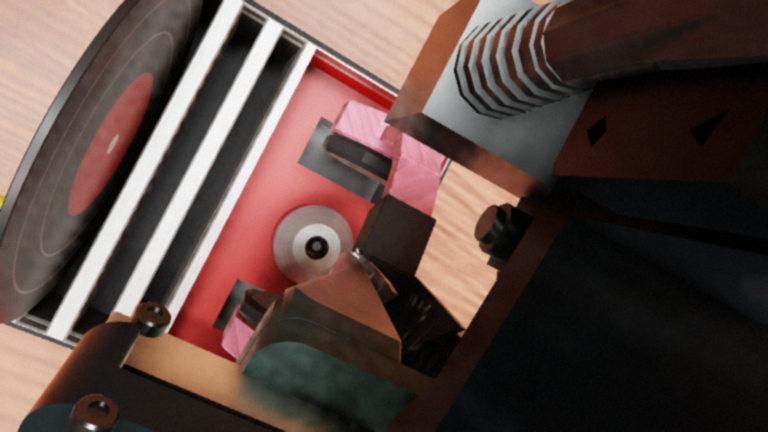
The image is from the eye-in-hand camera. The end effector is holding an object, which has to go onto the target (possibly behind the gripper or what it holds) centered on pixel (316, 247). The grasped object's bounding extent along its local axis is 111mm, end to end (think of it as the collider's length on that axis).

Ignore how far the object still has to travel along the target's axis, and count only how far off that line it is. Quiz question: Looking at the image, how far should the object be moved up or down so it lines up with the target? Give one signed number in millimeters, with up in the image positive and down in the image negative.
-5.9 mm
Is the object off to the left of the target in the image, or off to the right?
It's off to the right.
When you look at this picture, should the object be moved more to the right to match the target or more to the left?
left
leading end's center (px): (327, 236)
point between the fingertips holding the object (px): (367, 285)
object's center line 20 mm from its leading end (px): (332, 243)
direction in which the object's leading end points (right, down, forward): [-0.20, -0.10, 0.97]
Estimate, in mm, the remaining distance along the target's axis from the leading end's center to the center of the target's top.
Can't tell exactly from nearly end-on: probably 0 to 13 mm. A look from the side would help.
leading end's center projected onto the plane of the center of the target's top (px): (323, 234)
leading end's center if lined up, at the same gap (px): (320, 250)
